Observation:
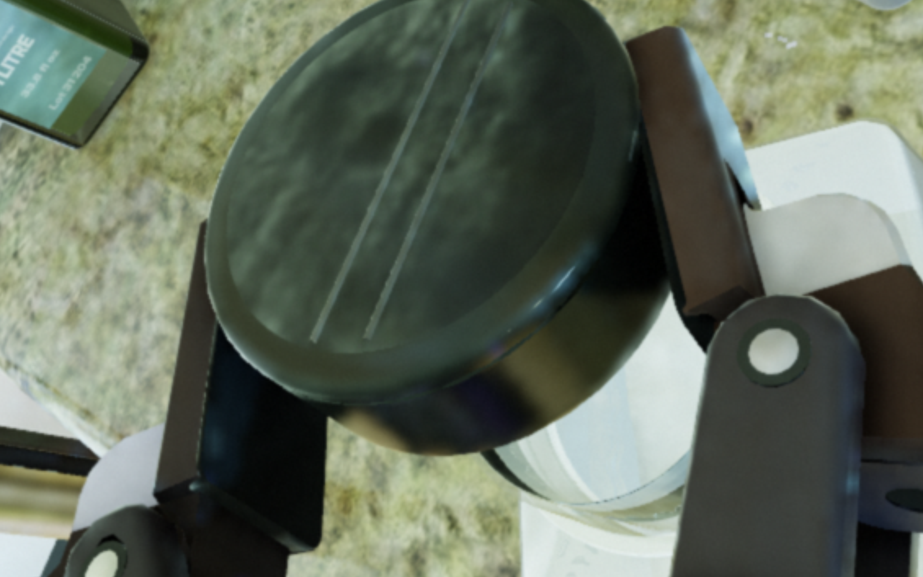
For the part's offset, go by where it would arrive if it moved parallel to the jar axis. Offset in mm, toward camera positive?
-4.8 mm

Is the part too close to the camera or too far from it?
Too far

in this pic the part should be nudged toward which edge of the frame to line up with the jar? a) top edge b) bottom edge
b

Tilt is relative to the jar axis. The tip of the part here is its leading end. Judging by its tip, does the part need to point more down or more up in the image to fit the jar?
up

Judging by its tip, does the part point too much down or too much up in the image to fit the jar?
down

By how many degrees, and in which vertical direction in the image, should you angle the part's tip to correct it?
14° up

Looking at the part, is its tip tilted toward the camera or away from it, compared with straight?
away
